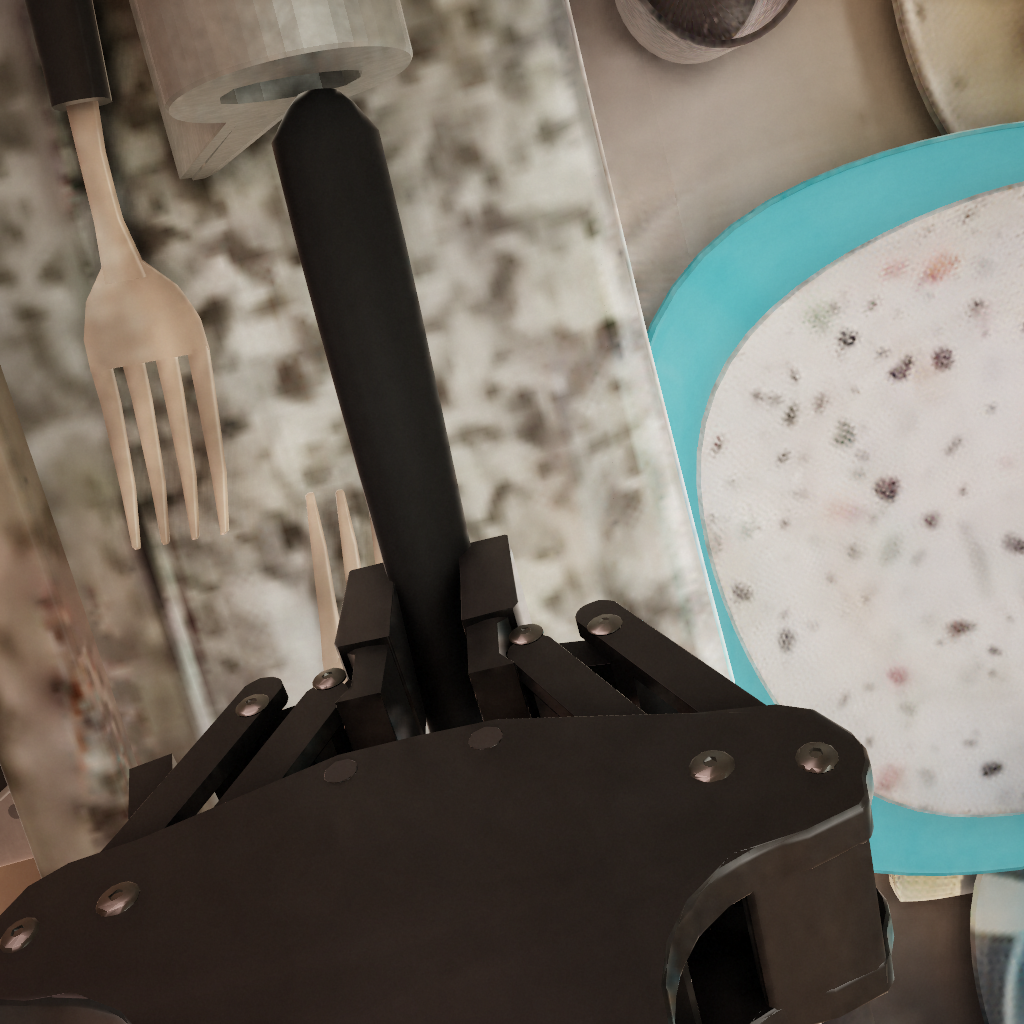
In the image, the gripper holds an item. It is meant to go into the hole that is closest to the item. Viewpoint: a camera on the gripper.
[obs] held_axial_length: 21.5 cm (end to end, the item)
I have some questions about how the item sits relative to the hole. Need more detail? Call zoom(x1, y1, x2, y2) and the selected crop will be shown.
zoom(60, 0, 520, 460)
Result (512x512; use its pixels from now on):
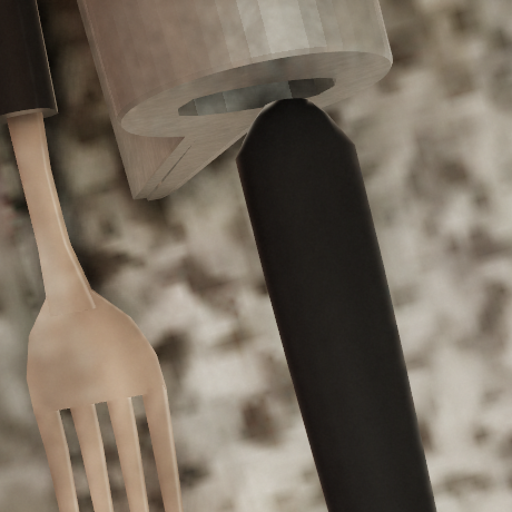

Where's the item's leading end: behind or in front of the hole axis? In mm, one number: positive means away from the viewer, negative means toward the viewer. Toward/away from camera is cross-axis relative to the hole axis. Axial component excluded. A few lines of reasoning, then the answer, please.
Leading end at (285, 112), hole at (258, 97)
Gap along the axis ≈ 1.8 mm
Pushed straight in, it lands at (282, 98)
Its miss has a component of 7.1 px away from the viewer
Scale that way ≈ 1.66 px/mm
Offset = 7.1 / 1.66 = 4.3 mm
=> +4.3

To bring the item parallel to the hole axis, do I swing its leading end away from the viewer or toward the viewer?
Toward

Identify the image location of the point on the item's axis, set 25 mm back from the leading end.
(329, 289)

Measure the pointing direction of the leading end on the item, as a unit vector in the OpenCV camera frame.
[-0.24, -0.97, 0.07]

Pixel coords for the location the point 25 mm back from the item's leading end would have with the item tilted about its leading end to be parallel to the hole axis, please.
(334, 297)
